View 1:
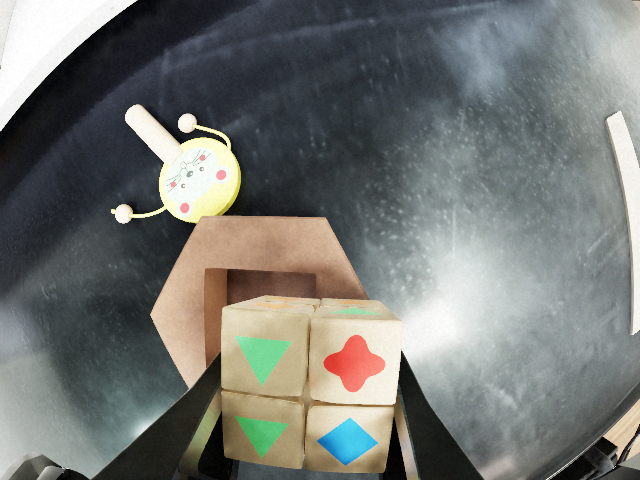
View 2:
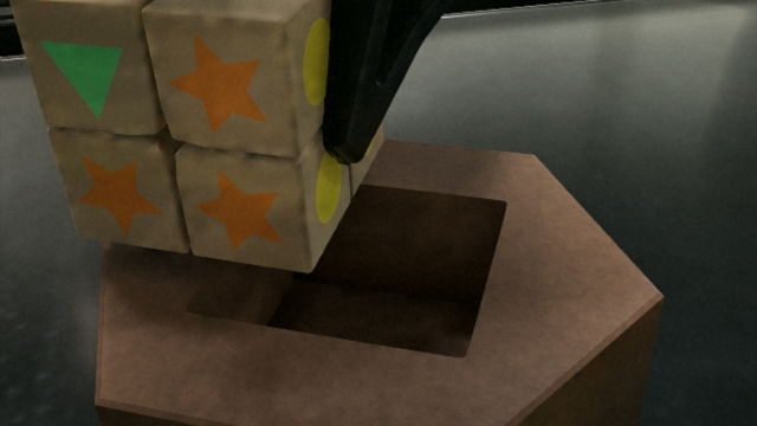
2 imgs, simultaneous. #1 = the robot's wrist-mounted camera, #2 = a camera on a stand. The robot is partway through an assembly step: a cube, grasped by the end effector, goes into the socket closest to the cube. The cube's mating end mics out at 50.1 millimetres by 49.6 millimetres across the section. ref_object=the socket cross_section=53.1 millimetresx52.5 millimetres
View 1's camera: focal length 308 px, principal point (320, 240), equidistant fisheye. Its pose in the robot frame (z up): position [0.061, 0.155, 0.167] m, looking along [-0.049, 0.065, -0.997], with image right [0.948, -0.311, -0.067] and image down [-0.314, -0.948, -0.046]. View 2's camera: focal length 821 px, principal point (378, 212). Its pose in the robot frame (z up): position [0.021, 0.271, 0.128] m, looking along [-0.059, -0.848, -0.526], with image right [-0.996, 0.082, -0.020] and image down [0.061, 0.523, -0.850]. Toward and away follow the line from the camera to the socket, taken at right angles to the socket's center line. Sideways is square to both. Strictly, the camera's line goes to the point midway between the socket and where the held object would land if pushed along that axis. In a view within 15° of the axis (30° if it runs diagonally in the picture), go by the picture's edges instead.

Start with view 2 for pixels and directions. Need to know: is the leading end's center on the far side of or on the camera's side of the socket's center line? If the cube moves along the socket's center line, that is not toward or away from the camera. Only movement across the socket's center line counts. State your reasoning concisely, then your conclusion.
View 2: leading end at (242, 190), socket at (360, 251)
View 1: leading end at (318, 354), socket at (256, 328)
Let g be the gap along the axis, d the offset away from view 2's camera, and s the offset to the right in view 2
s ≈ -23.2 mm
In view 2 it looks 13.9 mm out along the axis: 0.83 g + 0.56 d + 0.05 s = 13.9
In view 1 it looks 25.7 mm across the axis (down is positive): 0.93 d - 0.36 s = 25.7
Solving: g = 5.6 mm, d = 18.7 mm
Final answer: Far side
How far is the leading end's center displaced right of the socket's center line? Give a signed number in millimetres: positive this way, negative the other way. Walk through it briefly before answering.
Leading end at (242, 190), socket at (360, 251)
Gap along the axis ≈ 5.6 mm
Pushed straight in, it lands at (245, 213)
Its miss has a component of 111.3 px left
Scale that way ≈ 4.8 px/mm
Offset = 111.3 / 4.8 = 23.2 mm
Final answer: -23.2
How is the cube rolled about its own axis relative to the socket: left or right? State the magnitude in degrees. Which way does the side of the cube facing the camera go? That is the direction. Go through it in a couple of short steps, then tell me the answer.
Across its leading end, its midline runs from (140, 177) to (351, 205)
Matched to the socket, that would run from (139, 178) to (352, 204)
So it's rolled about 1° left
Final answer: Left, 1°
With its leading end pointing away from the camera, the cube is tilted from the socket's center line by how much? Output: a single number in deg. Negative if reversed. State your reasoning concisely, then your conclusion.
Leading end at (242, 190)
30 mm back along its center line: (223, 60)
If it were straight, that would be at (225, 57)
The difference has a component of 2.1 px towards the camera
At about 1.87 px/mm, that's 2.1 / 1.87 = 1.1 mm
Its tail end leans asin(1.1 / 30) = 2° that way, so its leading end points away from the camera
Final answer: 2
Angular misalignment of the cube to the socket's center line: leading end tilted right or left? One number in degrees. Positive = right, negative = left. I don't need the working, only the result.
1
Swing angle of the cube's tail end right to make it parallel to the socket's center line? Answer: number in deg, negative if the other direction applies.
1
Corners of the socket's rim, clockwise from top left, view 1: (204, 267), (316, 272), (313, 386), (206, 374)
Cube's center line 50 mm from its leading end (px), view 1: (305, 403)
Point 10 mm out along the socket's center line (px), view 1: (250, 333)
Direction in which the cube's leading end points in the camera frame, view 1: [0.06, 0.09, 0.99]
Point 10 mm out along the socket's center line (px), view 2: (358, 209)
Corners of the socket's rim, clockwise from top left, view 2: (285, 174), (508, 201), (465, 359), (181, 312)
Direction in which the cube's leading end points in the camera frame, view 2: [0.03, 0.83, 0.56]
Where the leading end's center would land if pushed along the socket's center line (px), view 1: (319, 350)
